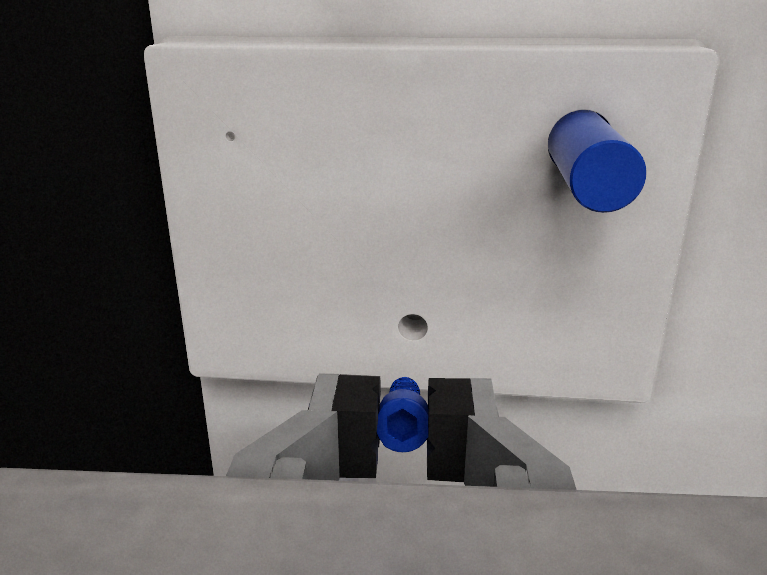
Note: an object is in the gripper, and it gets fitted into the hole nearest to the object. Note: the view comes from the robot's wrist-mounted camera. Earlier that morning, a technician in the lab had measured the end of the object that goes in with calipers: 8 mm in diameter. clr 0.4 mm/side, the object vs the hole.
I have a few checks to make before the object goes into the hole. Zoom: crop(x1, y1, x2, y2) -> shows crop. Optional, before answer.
crop(310, 260, 550, 500)
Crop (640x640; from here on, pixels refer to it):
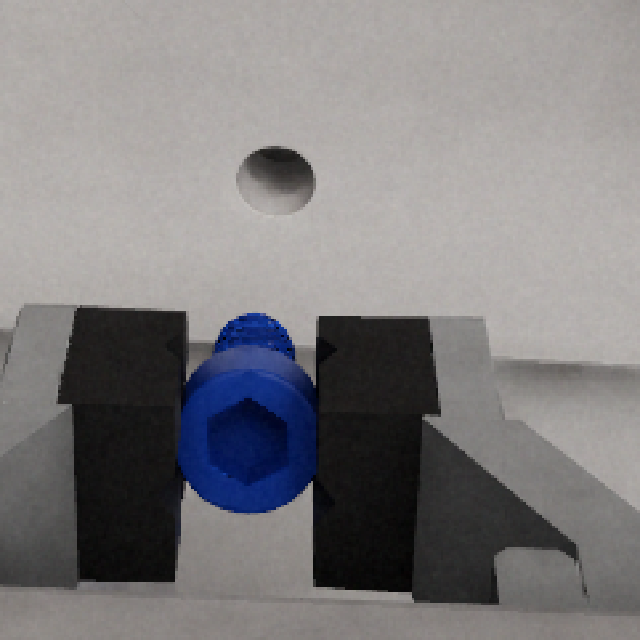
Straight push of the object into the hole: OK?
Not yet. Swing the object's tail end 18° further from the camera, pivoting on its leading end. Shift the object 1.7 mm nearer to the camera. Then slide it straight in.
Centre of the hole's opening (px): [275, 182]
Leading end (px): [254, 352]
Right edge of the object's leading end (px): [295, 358]
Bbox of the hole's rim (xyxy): [238, 148, 313, 216]
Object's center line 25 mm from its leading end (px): [248, 431]
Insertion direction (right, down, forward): [0.11, -0.41, 0.91]
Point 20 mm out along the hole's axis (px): [263, 270]
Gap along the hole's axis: 33.2 mm
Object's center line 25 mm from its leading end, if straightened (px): [232, 512]
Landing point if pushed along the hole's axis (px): [276, 195]
